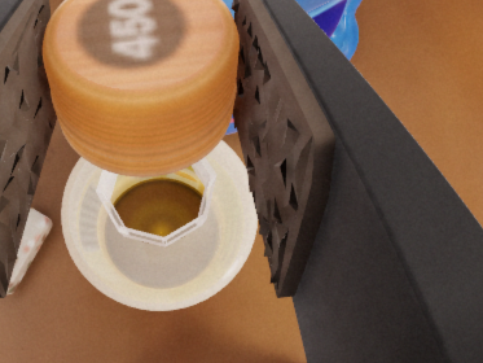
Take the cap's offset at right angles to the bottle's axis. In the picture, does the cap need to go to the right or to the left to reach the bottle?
It needs to go to the right.

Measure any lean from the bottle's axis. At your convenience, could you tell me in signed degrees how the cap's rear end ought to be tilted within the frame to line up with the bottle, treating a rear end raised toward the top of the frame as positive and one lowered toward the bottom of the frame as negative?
-18°

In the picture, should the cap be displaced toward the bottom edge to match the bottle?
Yes
